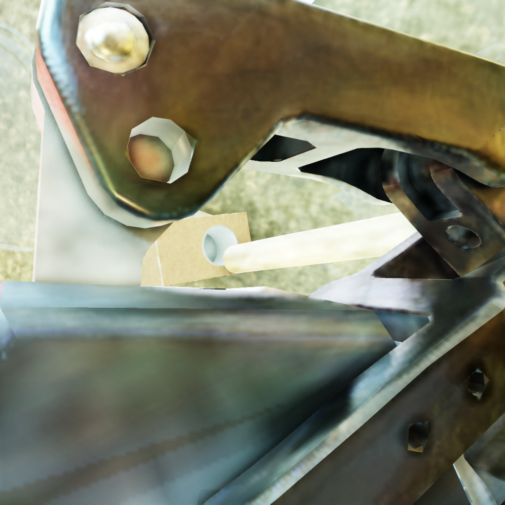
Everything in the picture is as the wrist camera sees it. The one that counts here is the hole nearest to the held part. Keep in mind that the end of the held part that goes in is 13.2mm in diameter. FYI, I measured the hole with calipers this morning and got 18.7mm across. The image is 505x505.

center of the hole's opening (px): [220, 245]
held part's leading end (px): [233, 259]
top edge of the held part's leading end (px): [231, 245]
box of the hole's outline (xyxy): [203, 226, 237, 265]
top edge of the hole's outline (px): [217, 226]
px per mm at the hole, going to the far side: 1.8
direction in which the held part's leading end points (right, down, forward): [-0.52, 0.09, 0.85]
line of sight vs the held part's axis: 30°
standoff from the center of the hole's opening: 4.9 mm
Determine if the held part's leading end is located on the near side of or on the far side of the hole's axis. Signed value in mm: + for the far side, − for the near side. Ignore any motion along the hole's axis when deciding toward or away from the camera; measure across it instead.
2.7
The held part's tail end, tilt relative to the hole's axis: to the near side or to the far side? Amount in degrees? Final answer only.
1° to the near side
